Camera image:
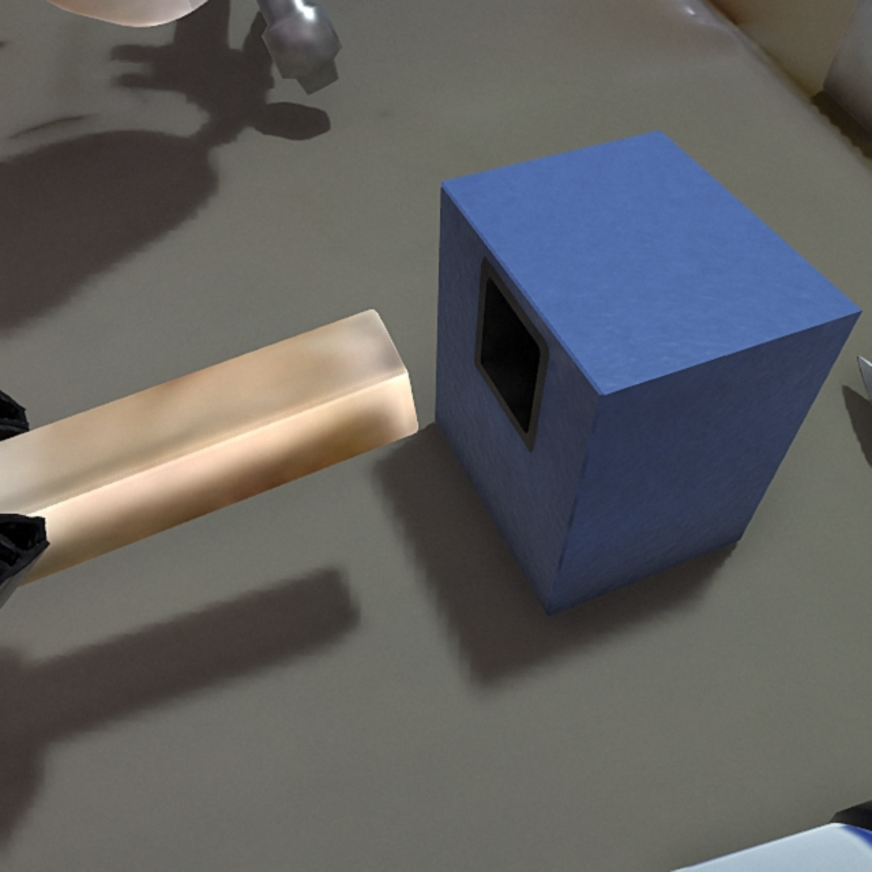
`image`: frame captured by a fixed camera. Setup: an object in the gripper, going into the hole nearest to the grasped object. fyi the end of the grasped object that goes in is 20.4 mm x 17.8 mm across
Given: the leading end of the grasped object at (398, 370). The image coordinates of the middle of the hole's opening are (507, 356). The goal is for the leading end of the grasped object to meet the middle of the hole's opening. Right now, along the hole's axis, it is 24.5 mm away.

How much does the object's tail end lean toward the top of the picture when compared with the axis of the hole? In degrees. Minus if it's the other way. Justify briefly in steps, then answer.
Leading end at (398, 370)
50 mm back along its center line: (147, 466)
If it were straight, that would be at (136, 447)
The difference has a component of 21.0 px toward the bottom of the picture
At about 5.55 px/mm, that's 21.0 / 5.55 = 3.8 mm
Its tail end leans asin(3.8 / 50) = 4° that way, so its leading end points toward the top of the picture
Final answer: -4

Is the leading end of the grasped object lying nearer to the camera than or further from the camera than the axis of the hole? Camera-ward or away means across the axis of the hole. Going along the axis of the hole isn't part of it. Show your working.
Leading end at (398, 370), hole at (507, 356)
Gap along the axis ≈ 24.5 mm
Pushed straight in, it lands at (511, 336)
Its miss has a component of 9.1 px nearer to the camera
Scale that way ≈ 1.86 px/mm
Offset = 9.1 / 1.86 = 4.9 mm
Final answer: Nearer

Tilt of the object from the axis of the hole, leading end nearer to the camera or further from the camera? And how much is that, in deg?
Nearer, 7°

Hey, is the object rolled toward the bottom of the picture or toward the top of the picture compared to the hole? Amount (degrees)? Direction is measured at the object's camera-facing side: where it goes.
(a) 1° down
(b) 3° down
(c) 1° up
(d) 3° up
b

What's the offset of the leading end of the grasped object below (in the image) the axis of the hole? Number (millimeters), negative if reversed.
-3.6
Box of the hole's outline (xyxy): [479, 273, 541, 436]
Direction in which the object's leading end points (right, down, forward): [0.92, -0.37, 0.15]
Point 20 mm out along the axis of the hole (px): (418, 383)
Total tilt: 8°
